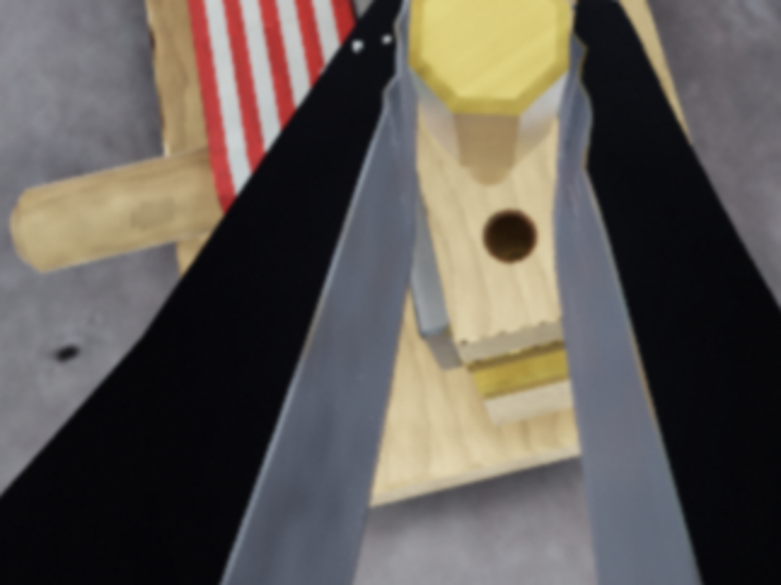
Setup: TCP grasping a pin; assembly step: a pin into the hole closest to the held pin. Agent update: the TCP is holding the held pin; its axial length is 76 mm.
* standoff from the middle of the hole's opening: 32 mm
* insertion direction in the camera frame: [0.11, 0.48, 0.87]
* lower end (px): [489, 161]

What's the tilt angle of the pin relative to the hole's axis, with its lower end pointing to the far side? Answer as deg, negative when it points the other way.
13
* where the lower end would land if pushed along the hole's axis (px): [510, 237]
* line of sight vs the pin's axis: 7°
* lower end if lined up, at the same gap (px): [489, 159]
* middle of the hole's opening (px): [509, 235]

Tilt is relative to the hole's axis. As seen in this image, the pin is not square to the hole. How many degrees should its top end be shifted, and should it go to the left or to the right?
2 degrees, to the left

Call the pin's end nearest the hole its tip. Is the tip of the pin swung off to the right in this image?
No.
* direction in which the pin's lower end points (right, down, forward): [0.02, 0.28, 0.96]
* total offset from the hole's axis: 0 mm
